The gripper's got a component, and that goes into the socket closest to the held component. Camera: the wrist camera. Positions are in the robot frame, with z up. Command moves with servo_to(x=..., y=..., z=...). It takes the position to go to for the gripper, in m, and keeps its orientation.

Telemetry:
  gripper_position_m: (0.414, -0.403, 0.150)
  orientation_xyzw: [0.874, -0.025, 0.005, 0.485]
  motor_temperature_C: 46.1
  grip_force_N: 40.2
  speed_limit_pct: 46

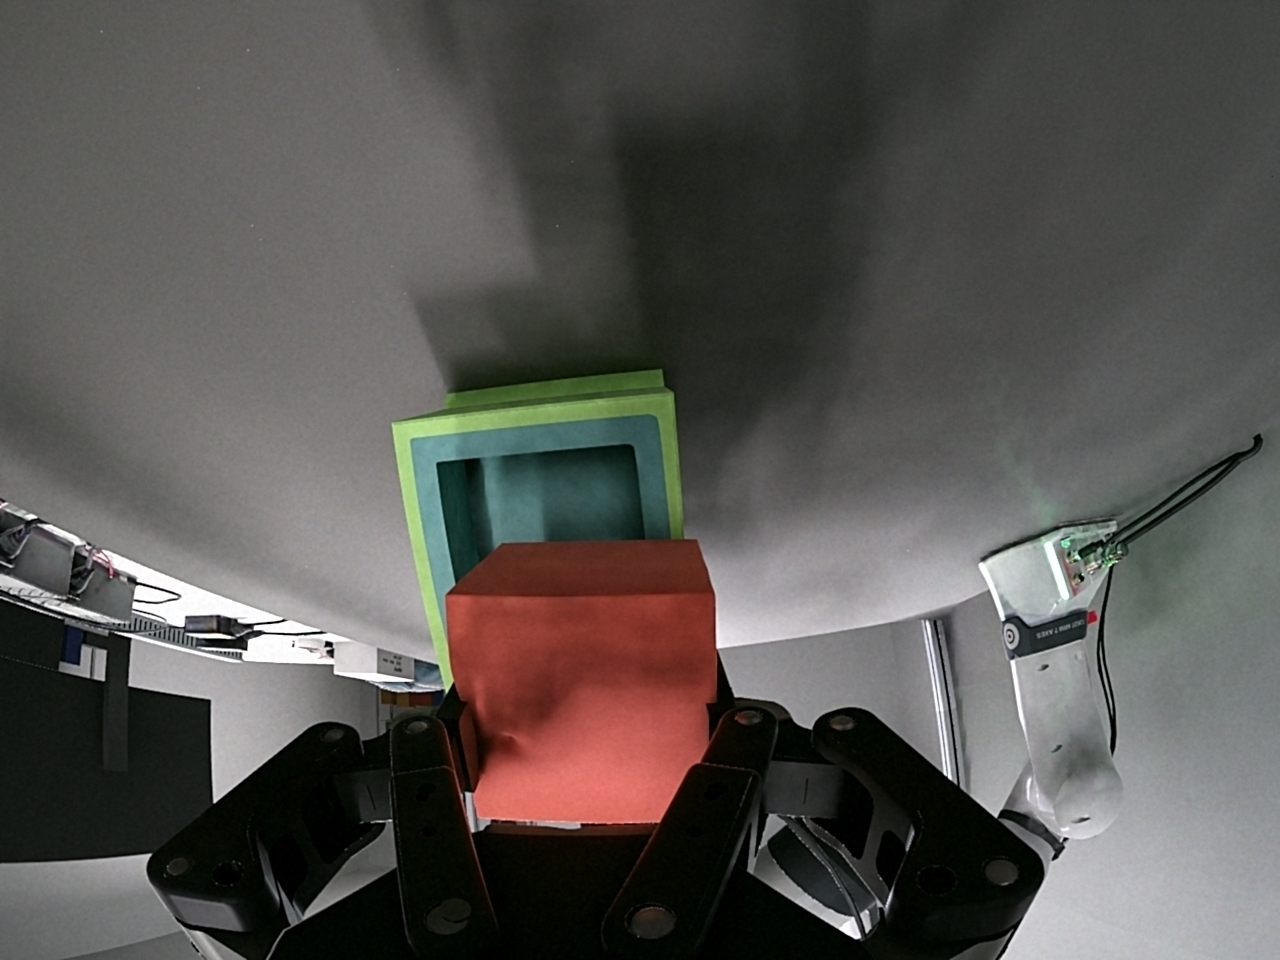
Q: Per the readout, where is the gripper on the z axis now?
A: 0.150 m
